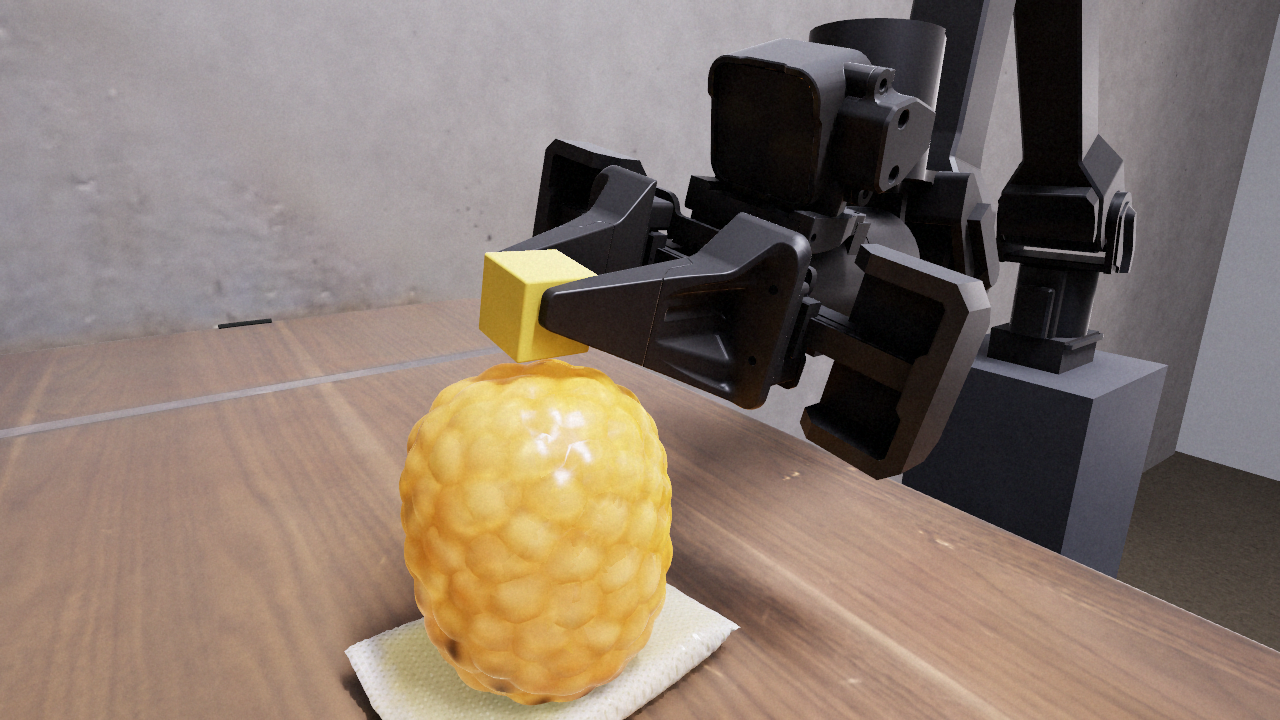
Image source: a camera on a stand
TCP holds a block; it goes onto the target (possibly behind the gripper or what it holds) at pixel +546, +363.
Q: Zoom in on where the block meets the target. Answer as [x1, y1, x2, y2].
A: [460, 220, 620, 380]
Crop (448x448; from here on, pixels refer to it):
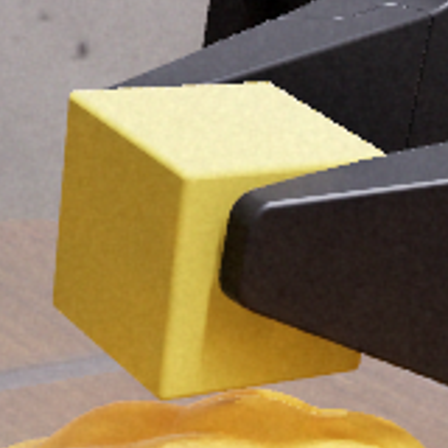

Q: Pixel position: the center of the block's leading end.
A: (204, 339)

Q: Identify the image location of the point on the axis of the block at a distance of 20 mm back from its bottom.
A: (225, 165)

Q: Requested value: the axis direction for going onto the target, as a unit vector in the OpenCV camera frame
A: [0.00, 0.96, 0.30]

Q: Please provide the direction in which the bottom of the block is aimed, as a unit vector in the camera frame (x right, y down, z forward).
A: [-0.17, 0.89, 0.42]

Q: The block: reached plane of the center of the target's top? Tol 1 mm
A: No

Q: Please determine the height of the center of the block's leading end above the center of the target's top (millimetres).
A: 6.9 mm

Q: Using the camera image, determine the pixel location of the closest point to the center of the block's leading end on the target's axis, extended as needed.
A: (239, 341)

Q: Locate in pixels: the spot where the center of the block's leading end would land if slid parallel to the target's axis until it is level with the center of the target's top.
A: (207, 400)

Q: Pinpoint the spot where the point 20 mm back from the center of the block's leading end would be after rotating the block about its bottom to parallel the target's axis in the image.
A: (196, 156)

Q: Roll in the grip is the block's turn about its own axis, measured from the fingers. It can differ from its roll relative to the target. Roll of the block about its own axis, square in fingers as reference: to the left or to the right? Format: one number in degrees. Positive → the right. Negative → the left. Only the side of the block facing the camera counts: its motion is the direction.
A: -5

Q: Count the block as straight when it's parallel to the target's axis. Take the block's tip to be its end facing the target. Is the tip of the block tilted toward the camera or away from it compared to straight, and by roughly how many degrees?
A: Away from the camera, 9°

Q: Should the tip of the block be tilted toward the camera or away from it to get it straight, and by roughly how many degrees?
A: Toward the camera, 9°

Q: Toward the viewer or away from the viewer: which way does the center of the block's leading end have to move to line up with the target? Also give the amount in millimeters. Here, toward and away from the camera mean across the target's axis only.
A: Toward, 1.3 mm

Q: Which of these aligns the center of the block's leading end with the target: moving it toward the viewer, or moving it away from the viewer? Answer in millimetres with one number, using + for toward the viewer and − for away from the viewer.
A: 1.3

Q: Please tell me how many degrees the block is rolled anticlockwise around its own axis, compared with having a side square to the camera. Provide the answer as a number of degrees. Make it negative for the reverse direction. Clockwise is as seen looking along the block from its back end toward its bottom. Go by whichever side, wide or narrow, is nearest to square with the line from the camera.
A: 33

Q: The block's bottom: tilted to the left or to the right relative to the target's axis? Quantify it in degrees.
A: Left, 8°

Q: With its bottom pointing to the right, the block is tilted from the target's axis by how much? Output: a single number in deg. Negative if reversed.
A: -8
